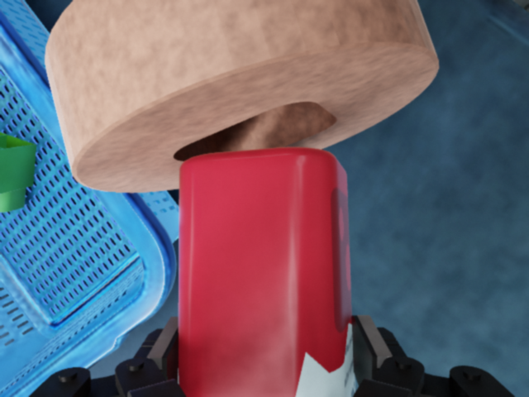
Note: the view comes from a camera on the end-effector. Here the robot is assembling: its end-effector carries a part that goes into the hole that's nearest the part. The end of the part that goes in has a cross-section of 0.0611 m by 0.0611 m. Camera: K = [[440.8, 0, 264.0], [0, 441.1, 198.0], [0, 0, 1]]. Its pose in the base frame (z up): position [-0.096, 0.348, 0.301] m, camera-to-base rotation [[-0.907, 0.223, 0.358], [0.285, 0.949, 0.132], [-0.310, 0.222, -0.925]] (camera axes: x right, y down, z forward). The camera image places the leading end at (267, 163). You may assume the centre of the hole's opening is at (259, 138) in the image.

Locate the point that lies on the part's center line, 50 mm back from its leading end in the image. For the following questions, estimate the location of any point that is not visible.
(269, 286)
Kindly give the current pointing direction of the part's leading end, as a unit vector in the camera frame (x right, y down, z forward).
[-0.02, -0.99, 0.11]
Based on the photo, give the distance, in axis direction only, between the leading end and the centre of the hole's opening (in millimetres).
11.8 mm
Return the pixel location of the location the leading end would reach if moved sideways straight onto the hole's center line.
(267, 165)
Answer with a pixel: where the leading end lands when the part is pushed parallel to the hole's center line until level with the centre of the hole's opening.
(259, 136)
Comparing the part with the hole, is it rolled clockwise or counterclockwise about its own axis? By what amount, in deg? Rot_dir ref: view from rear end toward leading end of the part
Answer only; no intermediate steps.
clockwise, 6.1°
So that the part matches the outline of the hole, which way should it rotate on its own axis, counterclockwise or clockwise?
counterclockwise
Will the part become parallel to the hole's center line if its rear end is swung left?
no
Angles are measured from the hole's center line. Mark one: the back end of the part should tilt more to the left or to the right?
right
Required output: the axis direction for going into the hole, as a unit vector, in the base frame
[0.09, -0.97, -0.23]
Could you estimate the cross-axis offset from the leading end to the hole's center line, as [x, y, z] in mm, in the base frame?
[1.6, 1.0, -3.7]
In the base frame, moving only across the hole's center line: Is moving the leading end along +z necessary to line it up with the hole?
no
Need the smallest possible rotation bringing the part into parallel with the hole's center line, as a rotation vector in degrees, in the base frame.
[-6, -4, 14]
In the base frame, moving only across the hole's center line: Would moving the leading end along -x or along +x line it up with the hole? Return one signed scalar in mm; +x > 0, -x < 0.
1.6
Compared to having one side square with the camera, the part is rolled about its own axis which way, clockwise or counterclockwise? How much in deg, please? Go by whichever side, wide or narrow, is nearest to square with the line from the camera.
counterclockwise, 16.3°
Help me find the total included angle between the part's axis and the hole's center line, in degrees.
15.8°
